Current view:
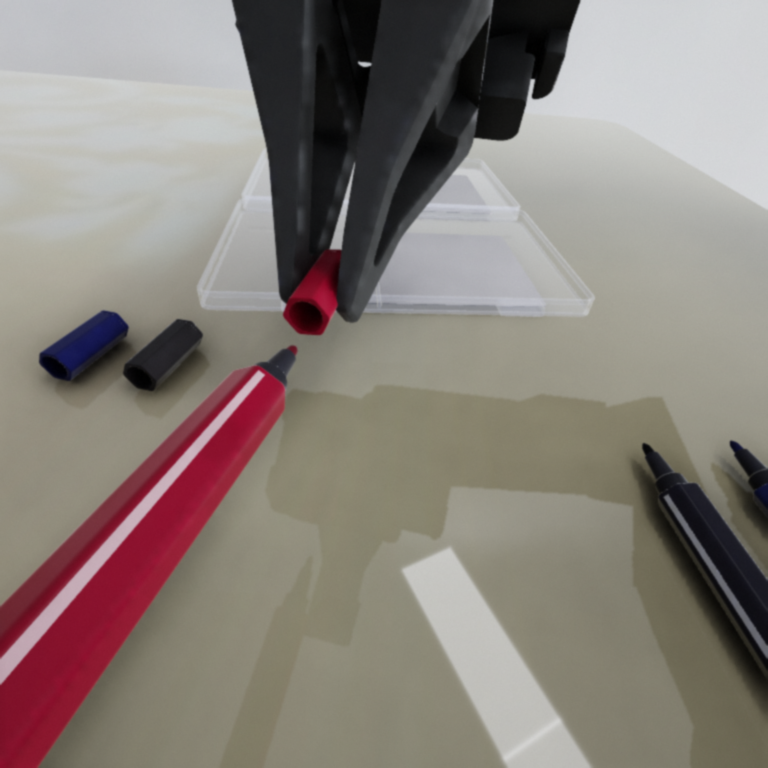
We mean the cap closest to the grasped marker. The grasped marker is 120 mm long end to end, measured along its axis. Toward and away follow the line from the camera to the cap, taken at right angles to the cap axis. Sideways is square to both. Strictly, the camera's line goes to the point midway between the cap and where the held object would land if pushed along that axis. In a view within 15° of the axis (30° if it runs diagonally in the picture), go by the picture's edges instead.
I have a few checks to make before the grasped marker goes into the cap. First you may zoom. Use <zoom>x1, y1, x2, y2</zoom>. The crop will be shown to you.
<zoom>190, 270, 450, 530</zoom>
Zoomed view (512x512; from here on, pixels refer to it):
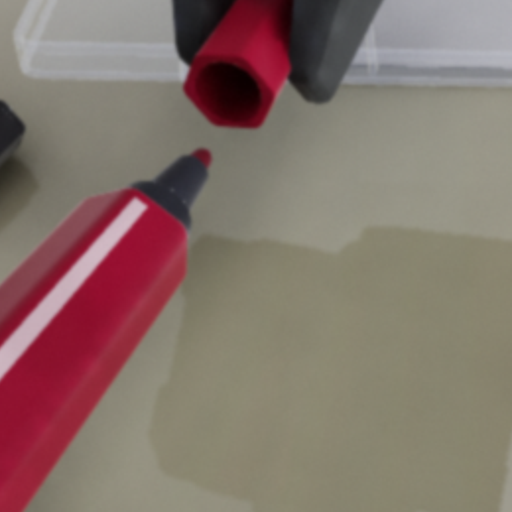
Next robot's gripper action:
Tilt the grasped marker's rear end 5 degrees to the right and 9 degrees further from the camera, pivoting on its leading end. Shift the grasped marker 1.5 mm to the left and 3.3 mm further from the camera. Then push it straight in.
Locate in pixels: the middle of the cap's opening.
x=228, y=93
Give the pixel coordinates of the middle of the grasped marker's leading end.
x=207, y=151
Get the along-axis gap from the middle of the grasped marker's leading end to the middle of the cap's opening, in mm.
13.7 mm
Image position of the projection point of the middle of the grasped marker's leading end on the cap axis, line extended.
x=183, y=162
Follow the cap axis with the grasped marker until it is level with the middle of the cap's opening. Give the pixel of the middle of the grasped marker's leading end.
x=250, y=81
